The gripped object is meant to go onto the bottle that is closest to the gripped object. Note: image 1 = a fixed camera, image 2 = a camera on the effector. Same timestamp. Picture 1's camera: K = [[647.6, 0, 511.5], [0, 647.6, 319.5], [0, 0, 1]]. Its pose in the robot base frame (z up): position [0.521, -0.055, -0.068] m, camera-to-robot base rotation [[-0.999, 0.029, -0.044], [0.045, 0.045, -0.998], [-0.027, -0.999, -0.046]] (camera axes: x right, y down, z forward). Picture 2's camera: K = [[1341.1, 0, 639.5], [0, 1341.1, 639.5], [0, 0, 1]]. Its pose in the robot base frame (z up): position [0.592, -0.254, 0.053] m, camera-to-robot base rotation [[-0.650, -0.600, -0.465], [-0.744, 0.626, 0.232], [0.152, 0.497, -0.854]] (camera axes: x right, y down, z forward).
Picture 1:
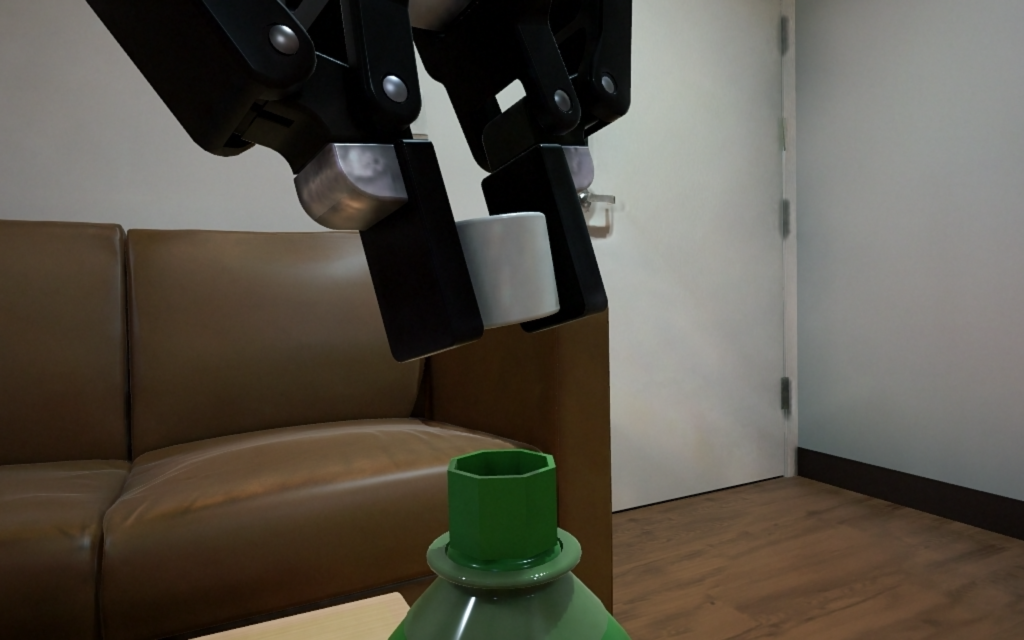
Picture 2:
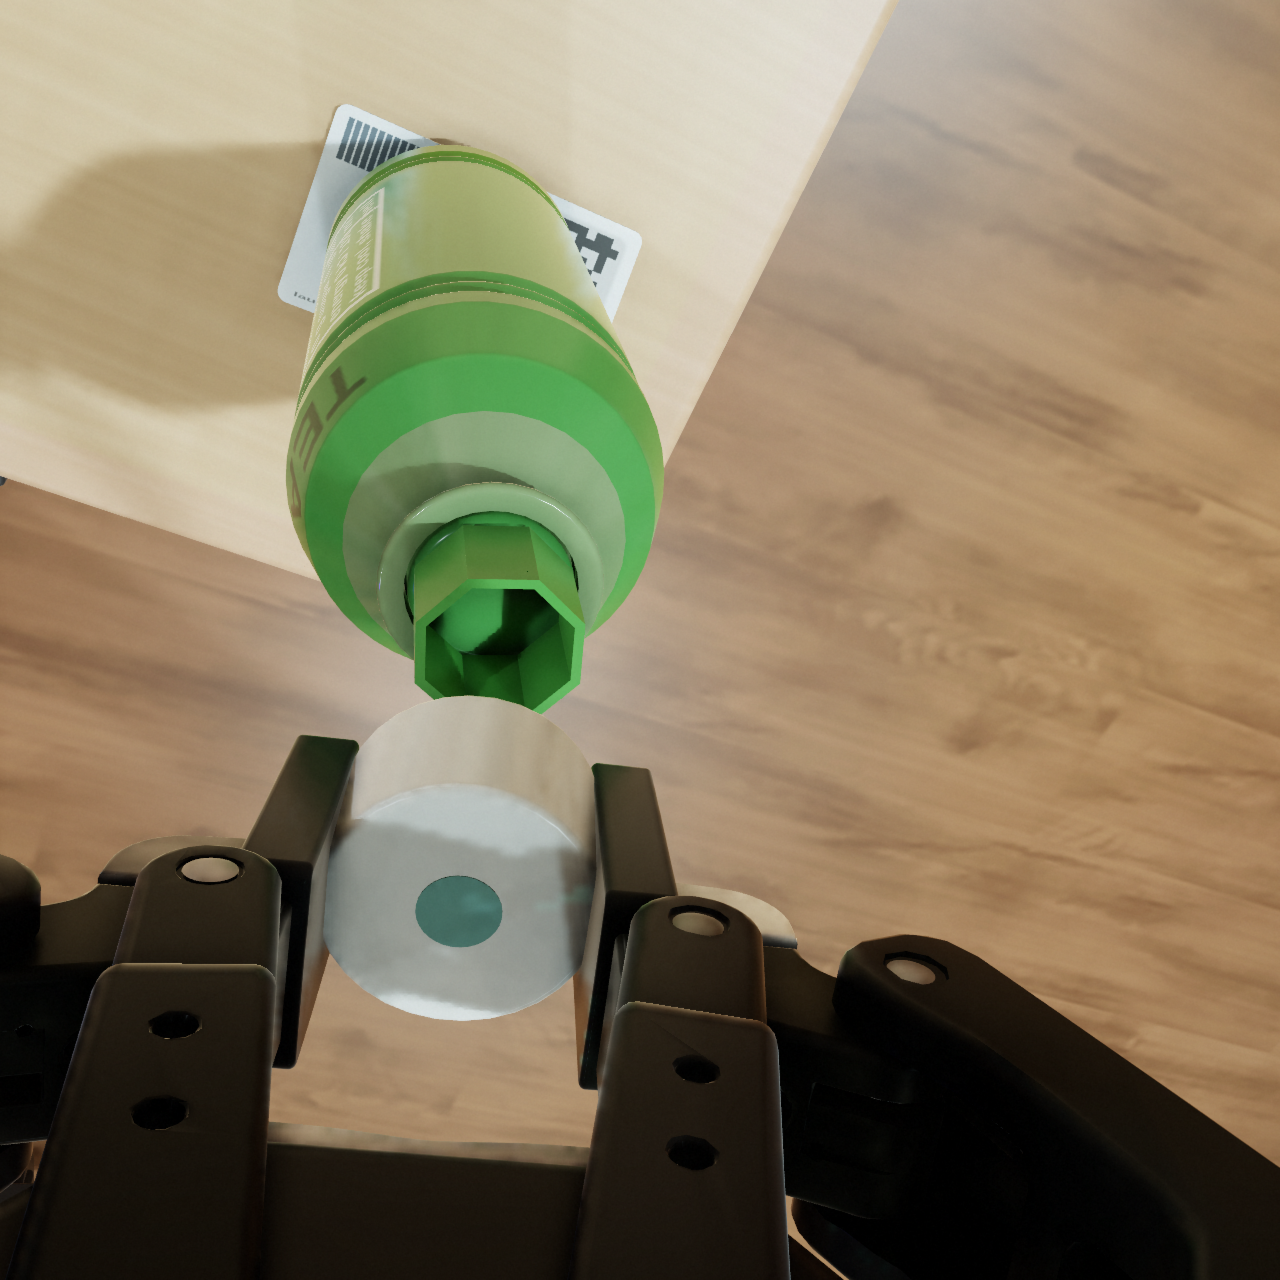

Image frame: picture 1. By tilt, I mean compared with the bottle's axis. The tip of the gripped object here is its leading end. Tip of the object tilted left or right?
Right
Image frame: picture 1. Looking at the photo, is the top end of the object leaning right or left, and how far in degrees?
Left, 8°
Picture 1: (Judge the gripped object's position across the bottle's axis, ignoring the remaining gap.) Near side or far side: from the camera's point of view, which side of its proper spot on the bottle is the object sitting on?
Near side
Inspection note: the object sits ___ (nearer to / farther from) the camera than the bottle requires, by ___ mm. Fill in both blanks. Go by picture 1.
Nearer to, 5 mm
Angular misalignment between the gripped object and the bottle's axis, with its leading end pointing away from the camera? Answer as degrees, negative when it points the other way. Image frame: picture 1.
1
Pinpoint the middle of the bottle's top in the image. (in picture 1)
[501, 462]
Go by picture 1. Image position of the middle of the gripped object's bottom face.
[489, 323]
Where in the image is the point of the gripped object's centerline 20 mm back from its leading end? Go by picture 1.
[473, 227]
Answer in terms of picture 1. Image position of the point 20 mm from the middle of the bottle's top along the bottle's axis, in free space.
[499, 371]
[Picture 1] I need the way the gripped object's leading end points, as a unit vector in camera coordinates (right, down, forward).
[0.16, 0.98, 0.07]
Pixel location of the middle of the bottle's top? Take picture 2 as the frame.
[499, 654]
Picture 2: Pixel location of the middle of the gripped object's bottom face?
[472, 805]
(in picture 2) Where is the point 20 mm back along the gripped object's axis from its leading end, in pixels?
[459, 908]
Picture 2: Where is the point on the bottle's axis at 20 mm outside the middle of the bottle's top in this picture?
[509, 735]
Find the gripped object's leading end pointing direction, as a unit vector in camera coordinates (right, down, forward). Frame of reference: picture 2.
[-0.05, -0.42, 0.91]
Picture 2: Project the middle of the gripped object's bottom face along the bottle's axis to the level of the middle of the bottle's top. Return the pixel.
[462, 670]
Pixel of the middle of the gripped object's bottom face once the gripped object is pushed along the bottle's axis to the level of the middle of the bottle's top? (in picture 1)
[493, 469]
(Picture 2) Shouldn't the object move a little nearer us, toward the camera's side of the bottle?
Yes
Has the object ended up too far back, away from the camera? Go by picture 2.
Yes
